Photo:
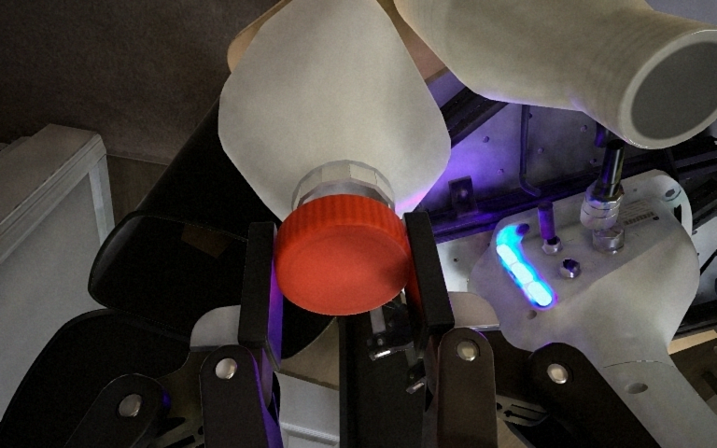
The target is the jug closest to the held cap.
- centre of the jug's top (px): (345, 223)
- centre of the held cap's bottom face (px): (341, 243)
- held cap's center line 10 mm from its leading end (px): (343, 267)
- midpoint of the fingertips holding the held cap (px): (340, 234)
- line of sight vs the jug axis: 36.0°
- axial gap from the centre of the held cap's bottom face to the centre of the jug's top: 10 mm
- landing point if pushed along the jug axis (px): (340, 223)
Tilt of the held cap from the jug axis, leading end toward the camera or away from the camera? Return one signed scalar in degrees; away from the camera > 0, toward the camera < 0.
-5.3
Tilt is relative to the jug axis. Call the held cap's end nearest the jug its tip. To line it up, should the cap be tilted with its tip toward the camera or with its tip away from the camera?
Tilt it 5.3° with its tip away from the camera.
